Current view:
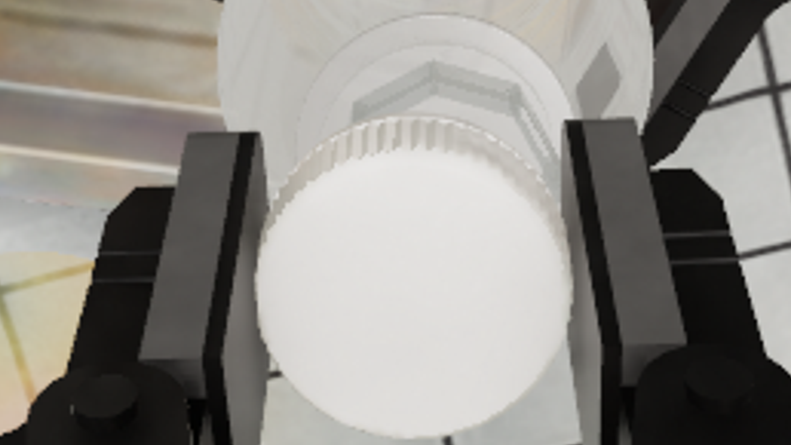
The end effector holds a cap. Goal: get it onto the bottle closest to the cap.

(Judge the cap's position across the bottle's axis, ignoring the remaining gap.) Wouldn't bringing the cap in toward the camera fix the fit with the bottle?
Yes

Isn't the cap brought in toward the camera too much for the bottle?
No

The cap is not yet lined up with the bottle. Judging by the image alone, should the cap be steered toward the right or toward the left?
Toward the right

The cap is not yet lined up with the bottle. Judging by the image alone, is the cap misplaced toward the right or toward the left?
Toward the left

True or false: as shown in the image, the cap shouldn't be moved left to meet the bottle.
True
